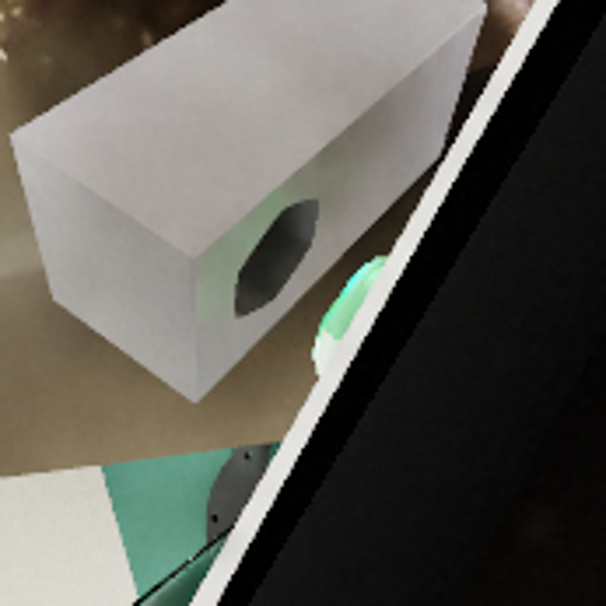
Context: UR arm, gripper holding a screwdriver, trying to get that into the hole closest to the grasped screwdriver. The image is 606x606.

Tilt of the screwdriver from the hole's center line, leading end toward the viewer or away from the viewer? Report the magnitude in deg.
2 degrees toward
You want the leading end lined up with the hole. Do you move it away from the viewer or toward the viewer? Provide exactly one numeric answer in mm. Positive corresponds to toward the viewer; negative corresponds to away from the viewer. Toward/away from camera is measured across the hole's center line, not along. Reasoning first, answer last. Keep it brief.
Leading end at x=343, y=302, hole at x=277, y=258
Gap along the axis ≈ 14.2 mm
Pushed straight in, it lands at x=278, y=260
Its miss has a component of 1.4 px away from the viewer
Scale that way ≈ 1.95 px/mm
Offset = 1.4 / 1.95 = 0.7 mm
Answer: 0.7
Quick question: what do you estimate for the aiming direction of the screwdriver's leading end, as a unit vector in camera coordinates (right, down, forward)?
[-0.81, -0.54, 0.22]
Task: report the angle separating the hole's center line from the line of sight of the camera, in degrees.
70
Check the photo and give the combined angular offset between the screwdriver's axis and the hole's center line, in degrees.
2
